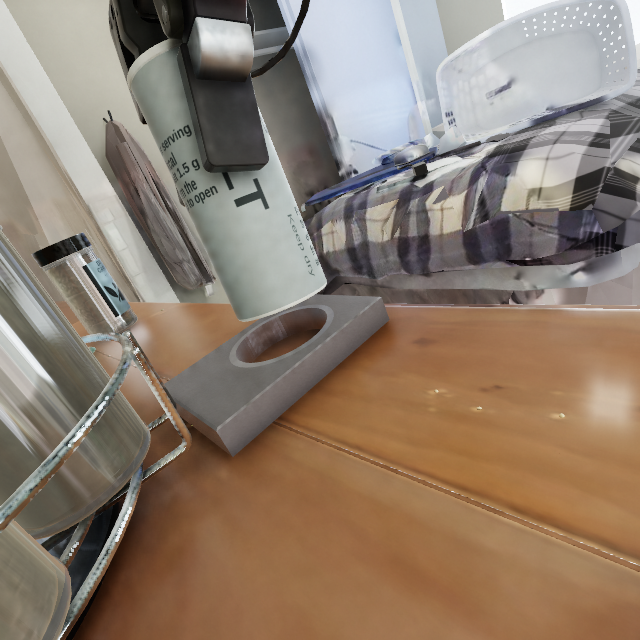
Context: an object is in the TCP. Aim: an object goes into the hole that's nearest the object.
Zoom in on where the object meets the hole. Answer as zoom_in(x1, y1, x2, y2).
zoom_in(150, 170, 410, 430)
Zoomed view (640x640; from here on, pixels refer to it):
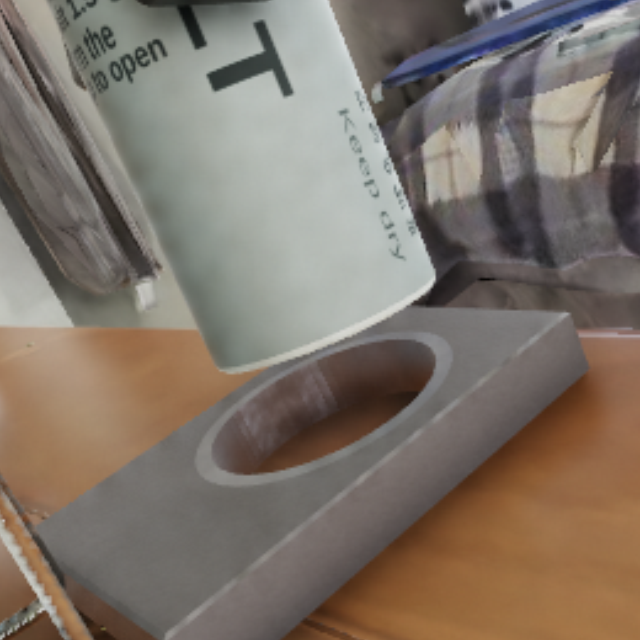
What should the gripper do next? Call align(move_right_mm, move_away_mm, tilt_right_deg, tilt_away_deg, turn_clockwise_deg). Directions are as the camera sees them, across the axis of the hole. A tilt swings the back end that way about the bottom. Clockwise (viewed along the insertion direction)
align(-6.8, 6.6, -2, -9, 0)
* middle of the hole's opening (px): [322, 401]
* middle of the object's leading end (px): [328, 324]
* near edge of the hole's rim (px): [342, 448]
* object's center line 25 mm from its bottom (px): [269, 188]
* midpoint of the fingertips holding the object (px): [172, 53]
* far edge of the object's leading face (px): [318, 311]
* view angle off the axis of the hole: 68°
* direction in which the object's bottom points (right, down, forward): [0.37, 0.90, 0.23]
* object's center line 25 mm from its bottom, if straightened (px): [265, 192]
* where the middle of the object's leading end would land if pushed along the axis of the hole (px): [362, 397]
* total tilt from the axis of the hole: 9°
